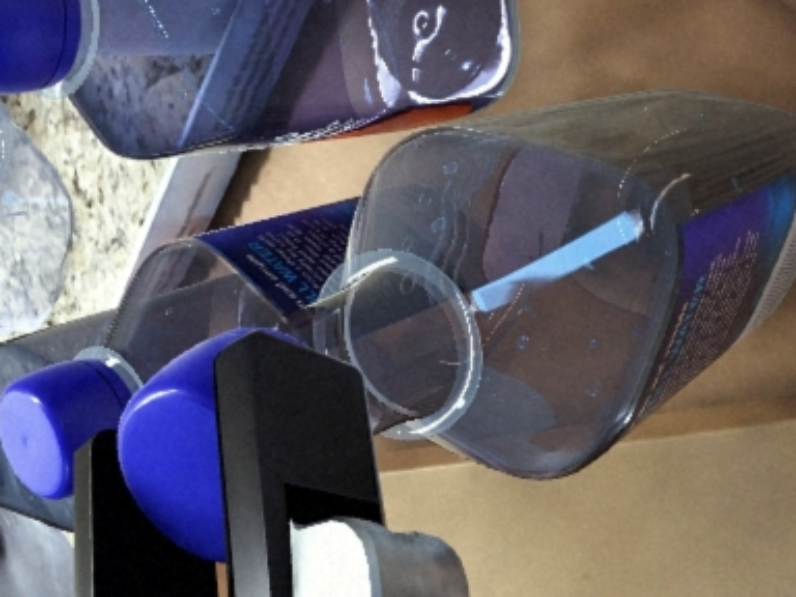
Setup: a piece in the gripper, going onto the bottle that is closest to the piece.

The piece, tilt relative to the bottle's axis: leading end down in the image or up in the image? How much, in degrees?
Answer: Up, 10°
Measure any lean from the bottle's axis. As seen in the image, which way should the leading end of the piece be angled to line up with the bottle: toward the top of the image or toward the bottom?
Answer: bottom
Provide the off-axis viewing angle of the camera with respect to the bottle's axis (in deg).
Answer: 43°
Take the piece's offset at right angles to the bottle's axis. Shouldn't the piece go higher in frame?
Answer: Yes
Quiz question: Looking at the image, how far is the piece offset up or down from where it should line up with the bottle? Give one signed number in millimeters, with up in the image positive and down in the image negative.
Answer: -1.5 mm
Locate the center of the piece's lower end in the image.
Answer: [272, 412]
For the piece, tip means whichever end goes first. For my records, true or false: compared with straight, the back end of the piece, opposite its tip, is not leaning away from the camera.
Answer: True
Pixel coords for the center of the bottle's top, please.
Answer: [323, 378]
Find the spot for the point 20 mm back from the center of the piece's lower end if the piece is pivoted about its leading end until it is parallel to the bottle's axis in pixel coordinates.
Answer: [178, 456]
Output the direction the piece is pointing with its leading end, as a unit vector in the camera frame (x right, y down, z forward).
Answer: [0.53, -0.42, 0.74]
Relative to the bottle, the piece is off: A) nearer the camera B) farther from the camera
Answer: B
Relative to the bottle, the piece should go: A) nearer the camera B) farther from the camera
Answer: A
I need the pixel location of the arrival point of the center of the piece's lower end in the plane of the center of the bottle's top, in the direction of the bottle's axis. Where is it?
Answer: [302, 398]
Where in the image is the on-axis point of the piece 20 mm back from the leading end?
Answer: [201, 474]
